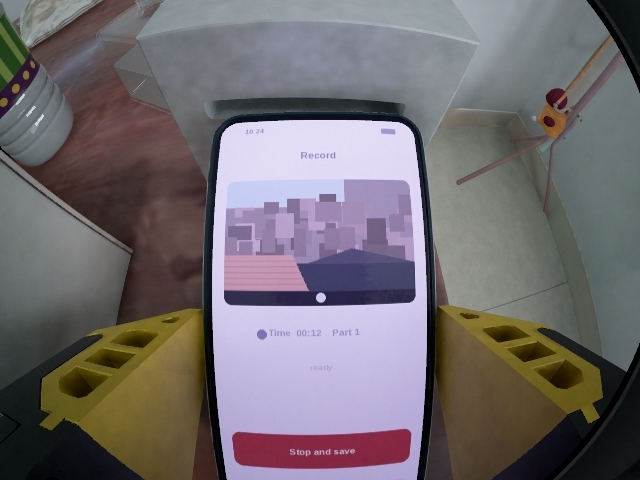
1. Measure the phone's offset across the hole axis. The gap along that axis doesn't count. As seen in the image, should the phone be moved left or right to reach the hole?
Left

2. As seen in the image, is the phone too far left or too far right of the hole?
Too far right

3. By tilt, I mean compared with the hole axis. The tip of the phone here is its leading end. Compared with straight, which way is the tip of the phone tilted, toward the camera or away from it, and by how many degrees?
Toward the camera, 12°

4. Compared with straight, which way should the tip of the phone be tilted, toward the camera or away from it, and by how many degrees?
Away from the camera, 12°

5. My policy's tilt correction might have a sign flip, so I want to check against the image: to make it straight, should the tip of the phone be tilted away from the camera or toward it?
The tip should be tilted away from the camera.

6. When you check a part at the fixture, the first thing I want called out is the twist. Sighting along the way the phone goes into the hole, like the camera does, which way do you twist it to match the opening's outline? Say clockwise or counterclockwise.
clockwise
